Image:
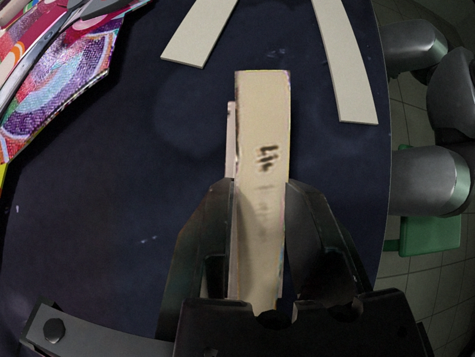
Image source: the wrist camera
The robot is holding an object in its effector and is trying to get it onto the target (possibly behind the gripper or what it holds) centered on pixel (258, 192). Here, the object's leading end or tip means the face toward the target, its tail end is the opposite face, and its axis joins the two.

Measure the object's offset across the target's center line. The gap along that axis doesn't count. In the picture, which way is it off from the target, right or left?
left
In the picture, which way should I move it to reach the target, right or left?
right
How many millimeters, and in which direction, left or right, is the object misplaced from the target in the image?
1.5 mm, left
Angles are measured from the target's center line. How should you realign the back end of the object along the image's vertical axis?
Tilt it up
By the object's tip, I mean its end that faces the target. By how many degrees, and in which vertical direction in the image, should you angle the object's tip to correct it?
2° down
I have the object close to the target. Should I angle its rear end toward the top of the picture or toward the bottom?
Top
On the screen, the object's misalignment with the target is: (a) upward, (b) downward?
(b) downward
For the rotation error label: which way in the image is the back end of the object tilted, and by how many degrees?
Left, 3°
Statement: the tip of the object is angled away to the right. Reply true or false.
true
